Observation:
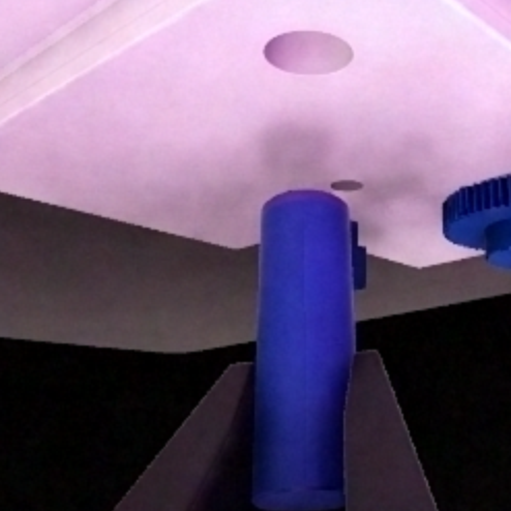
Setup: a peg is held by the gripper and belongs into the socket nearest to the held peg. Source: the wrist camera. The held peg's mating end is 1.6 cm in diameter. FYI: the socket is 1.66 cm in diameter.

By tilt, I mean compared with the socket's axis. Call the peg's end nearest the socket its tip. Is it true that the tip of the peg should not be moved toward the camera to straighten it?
No
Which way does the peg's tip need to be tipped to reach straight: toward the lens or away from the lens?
Toward the lens, by 13.3°.
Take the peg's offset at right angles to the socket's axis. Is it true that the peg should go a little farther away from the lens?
No
